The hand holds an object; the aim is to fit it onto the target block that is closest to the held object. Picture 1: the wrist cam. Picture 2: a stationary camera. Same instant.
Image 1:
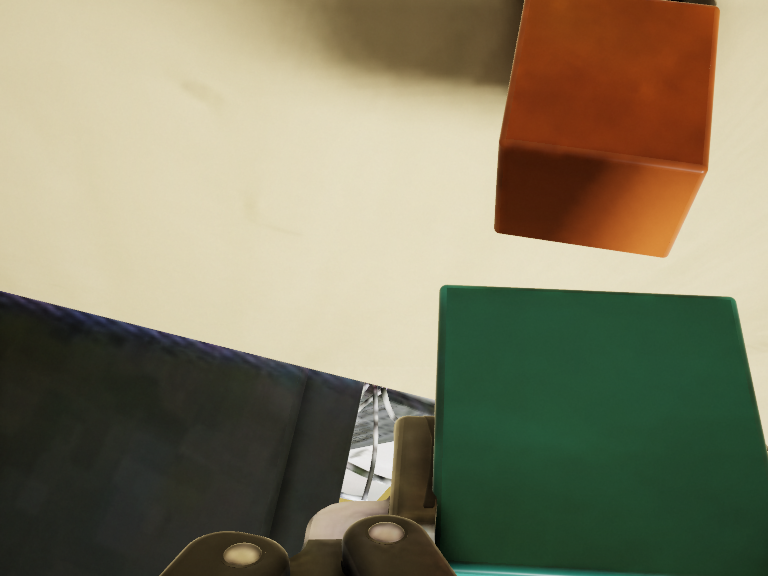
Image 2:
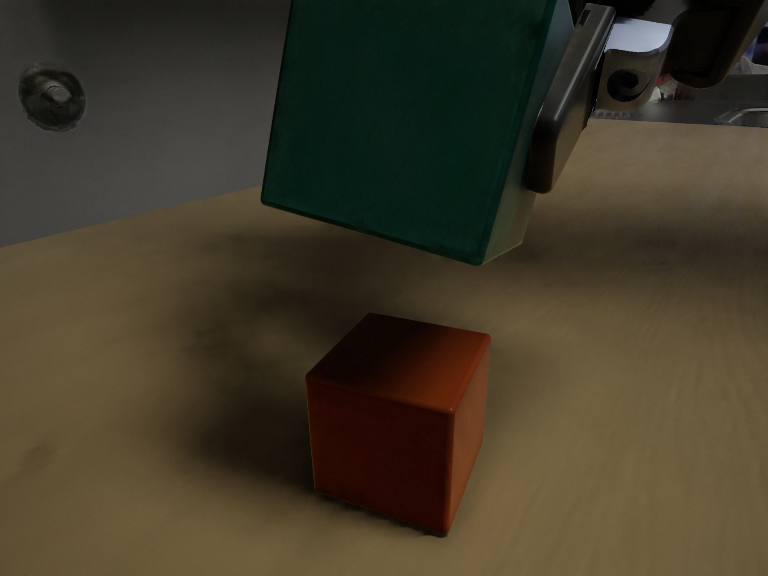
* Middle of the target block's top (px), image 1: (589, 206)
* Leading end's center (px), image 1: (568, 362)
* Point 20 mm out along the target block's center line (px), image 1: (577, 294)
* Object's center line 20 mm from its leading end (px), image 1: (573, 457)
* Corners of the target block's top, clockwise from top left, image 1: (497, 142), (712, 171), (668, 261), (491, 234)
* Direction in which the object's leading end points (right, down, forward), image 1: [0.07, -0.81, 0.59]
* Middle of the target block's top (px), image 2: (403, 352)
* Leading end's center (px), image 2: (403, 227)
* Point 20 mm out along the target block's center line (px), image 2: (403, 283)
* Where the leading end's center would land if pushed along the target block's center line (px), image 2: (404, 351)
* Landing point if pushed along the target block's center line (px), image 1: (589, 205)
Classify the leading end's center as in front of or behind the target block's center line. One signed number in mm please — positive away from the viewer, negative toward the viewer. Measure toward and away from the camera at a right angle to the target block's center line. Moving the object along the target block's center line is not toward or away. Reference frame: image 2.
0
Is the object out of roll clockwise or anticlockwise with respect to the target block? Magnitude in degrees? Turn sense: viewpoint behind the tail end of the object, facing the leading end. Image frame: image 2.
1 degree clockwise
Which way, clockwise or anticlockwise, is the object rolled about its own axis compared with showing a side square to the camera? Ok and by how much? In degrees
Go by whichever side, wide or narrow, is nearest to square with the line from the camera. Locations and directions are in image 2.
20 degrees clockwise
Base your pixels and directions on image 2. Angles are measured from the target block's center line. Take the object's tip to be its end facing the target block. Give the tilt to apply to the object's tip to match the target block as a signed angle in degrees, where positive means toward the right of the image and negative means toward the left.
+13°
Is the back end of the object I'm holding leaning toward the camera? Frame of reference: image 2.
No.
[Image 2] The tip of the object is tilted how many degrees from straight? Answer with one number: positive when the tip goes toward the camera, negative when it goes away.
+9°
